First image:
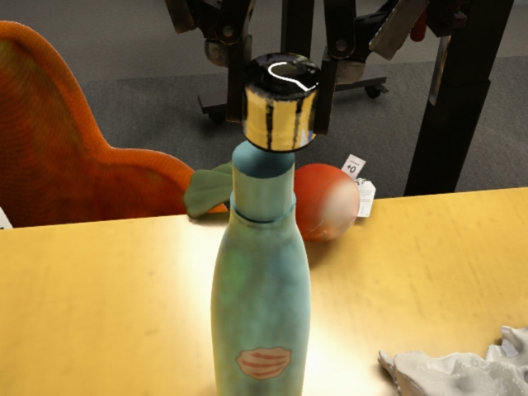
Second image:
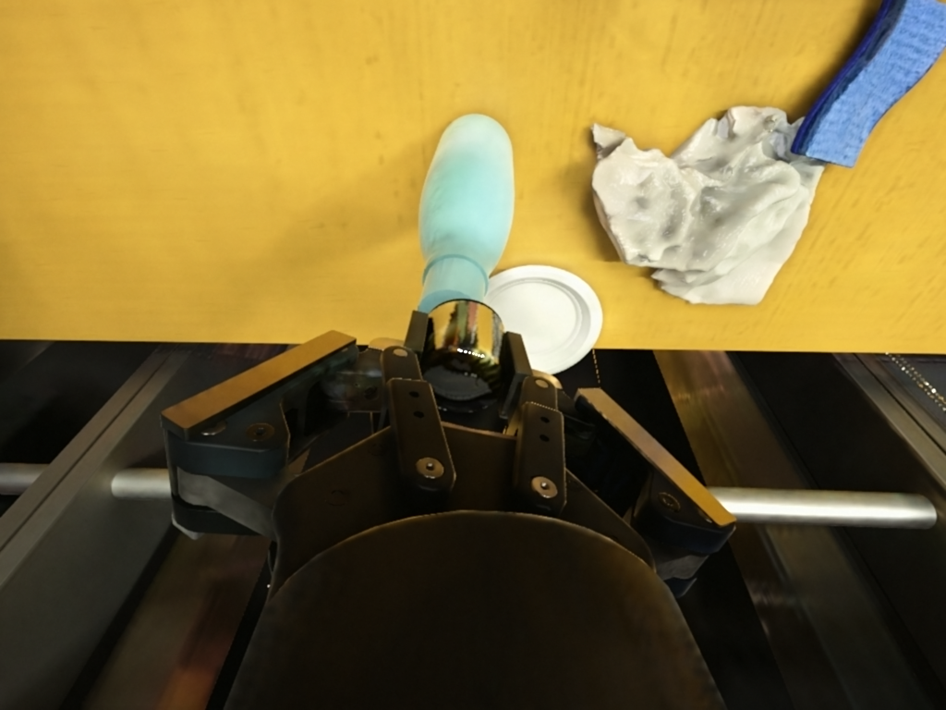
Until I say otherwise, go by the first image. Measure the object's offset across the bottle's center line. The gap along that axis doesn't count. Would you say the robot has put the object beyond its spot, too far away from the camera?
Yes
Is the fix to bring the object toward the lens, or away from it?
Toward the lens, 4.6 mm.
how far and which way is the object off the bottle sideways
7.6 mm right
